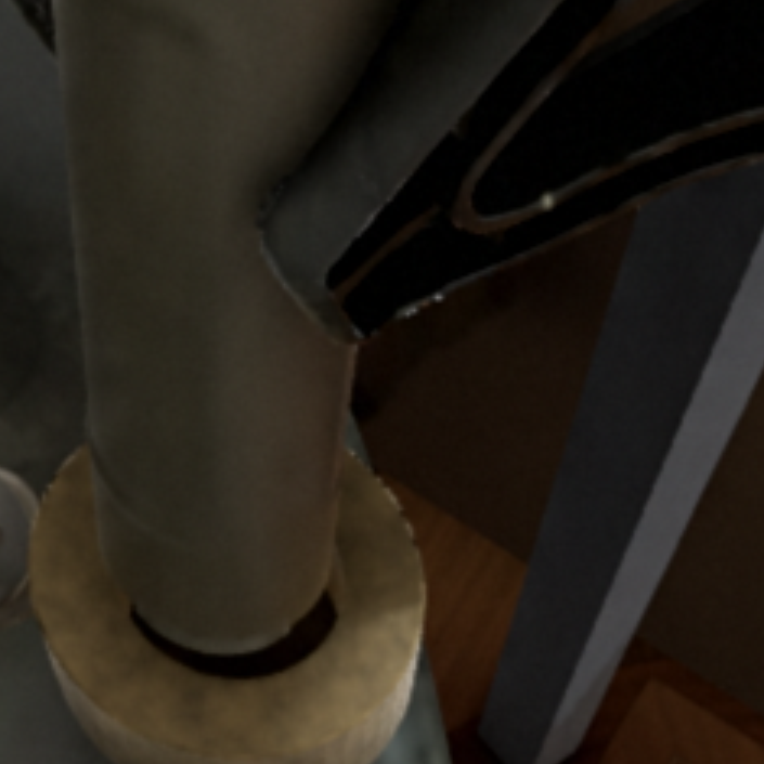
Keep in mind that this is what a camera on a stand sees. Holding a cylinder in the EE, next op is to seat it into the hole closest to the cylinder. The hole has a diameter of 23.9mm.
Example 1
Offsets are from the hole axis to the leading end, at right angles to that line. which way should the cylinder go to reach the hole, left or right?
right
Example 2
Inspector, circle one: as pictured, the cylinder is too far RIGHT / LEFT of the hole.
Left
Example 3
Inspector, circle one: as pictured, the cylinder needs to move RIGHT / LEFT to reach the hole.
Right
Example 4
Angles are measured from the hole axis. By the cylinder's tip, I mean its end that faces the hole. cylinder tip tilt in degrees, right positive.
-4.2
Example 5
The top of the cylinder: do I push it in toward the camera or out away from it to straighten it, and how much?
In toward the camera, 7.6 degrees
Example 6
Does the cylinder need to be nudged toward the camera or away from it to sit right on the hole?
Away from it
